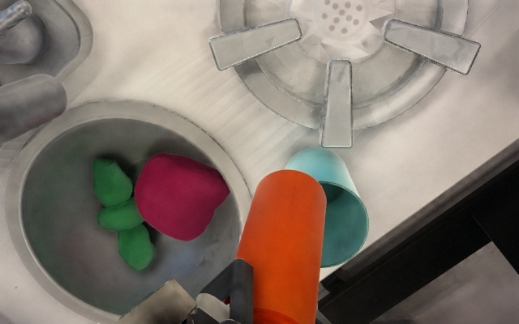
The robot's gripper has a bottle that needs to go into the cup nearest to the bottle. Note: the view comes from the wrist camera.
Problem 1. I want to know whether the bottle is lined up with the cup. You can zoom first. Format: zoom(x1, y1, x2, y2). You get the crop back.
zoom(150, 14, 460, 324)
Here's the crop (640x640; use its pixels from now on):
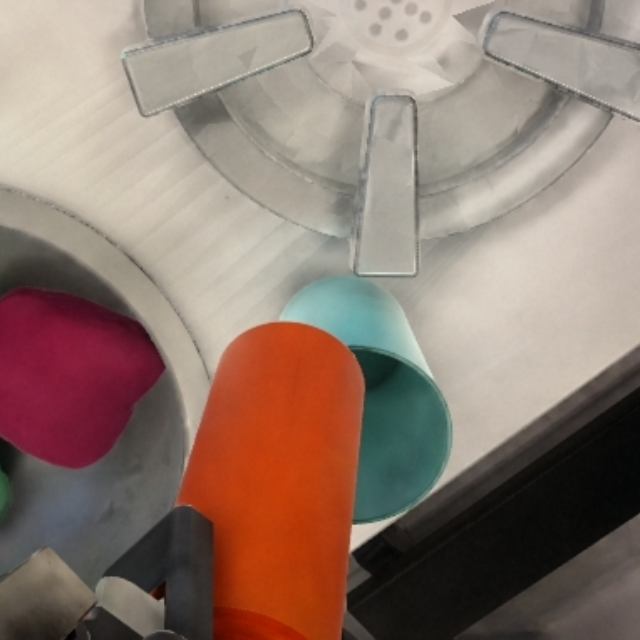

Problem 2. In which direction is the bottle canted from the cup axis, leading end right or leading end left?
Right

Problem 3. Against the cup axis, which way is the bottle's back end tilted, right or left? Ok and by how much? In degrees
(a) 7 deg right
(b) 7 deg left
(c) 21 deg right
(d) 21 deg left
b

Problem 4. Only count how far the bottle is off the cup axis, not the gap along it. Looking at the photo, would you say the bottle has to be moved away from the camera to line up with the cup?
Yes

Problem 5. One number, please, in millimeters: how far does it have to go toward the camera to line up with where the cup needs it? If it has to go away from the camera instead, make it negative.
-18.2 mm

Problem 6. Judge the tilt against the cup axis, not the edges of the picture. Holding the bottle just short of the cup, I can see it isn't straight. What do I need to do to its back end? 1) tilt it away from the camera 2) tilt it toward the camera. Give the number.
2

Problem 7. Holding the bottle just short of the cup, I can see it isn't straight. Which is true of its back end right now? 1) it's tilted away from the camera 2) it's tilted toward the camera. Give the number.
1

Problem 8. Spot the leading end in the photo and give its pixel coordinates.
(290, 380)

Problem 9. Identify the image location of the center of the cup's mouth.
(352, 438)

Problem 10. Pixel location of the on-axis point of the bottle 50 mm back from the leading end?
(259, 538)

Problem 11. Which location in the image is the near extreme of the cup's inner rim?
(349, 350)

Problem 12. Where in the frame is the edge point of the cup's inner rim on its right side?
(448, 434)

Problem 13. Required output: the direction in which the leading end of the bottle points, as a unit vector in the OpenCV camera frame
[0.17, -0.54, 0.83]

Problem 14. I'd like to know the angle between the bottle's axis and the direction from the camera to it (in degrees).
37 deg

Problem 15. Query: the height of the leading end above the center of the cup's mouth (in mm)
6.0 mm

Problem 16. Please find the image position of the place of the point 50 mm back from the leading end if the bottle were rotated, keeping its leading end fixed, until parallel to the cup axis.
(288, 488)
